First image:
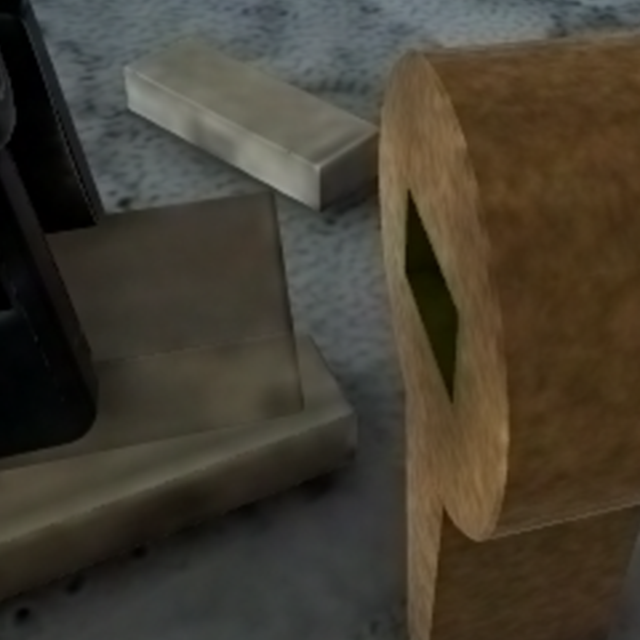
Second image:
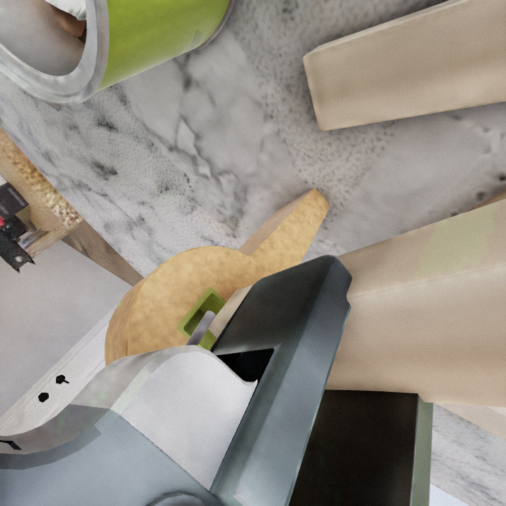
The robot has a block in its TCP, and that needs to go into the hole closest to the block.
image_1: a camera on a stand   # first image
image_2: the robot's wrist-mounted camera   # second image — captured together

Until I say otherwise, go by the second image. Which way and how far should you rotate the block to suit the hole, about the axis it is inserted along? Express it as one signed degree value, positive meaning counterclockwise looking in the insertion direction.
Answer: +3°

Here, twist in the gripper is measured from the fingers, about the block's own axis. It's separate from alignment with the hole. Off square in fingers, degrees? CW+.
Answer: +2°

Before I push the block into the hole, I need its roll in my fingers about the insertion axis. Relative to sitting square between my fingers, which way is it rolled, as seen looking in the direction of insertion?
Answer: Clockwise

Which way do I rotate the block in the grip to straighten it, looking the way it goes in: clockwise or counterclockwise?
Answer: counterclockwise

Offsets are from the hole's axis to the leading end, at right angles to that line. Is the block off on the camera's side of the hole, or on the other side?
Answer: the camera's side

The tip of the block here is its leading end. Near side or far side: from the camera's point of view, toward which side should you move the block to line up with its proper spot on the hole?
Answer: Far side

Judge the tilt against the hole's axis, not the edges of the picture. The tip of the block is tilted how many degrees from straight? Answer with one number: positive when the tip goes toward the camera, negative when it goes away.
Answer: +5°

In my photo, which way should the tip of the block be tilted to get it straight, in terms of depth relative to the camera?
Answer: Away from the camera

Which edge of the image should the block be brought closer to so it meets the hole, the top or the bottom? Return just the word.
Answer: top
